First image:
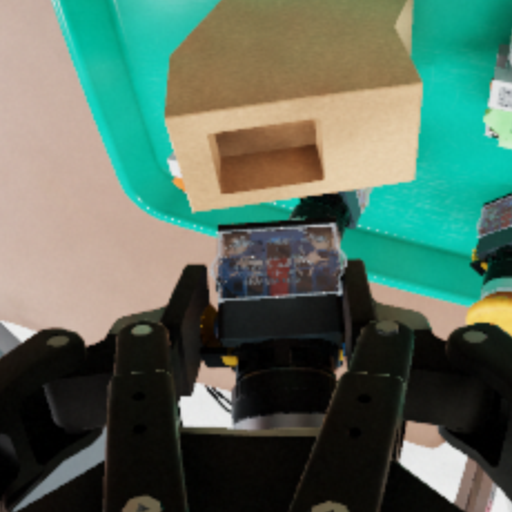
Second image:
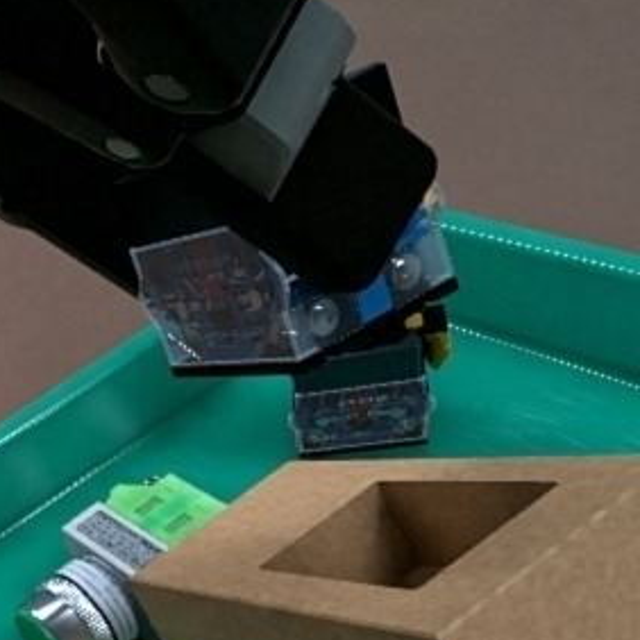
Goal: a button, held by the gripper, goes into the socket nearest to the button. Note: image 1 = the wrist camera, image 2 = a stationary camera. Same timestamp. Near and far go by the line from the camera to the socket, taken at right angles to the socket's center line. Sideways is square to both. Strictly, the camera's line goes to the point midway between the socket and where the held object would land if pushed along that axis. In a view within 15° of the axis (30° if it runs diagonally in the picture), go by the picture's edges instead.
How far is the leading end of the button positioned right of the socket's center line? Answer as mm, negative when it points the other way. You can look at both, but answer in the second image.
+1.3
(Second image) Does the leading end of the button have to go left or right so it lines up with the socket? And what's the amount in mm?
Left, 1.3 mm
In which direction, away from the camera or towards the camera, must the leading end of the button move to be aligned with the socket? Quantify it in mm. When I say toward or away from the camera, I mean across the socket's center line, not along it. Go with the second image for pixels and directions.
Towards, 0.9 mm
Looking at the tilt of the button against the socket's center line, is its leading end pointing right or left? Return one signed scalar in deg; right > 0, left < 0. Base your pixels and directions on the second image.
-8
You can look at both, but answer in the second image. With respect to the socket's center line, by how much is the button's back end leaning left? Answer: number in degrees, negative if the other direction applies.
-8
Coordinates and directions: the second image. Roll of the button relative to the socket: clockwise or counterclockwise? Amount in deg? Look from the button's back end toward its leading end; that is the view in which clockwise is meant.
Clockwise, 1°
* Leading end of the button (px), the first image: (280, 246)
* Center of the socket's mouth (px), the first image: (268, 158)
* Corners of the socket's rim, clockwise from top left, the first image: (206, 133), (321, 117), (324, 180), (221, 195)
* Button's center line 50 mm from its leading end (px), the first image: (287, 402)
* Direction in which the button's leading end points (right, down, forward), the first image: [-0.06, -0.77, 0.64]
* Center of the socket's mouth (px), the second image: (394, 529)
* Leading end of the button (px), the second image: (304, 338)
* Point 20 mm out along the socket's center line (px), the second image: (344, 433)
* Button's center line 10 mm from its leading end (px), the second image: (286, 282)
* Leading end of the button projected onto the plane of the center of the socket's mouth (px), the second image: (401, 524)
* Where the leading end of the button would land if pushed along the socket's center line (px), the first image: (268, 161)
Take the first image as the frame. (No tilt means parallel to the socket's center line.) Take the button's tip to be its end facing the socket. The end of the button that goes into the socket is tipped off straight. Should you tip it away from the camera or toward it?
away
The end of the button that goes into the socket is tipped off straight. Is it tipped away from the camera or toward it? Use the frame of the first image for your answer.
toward
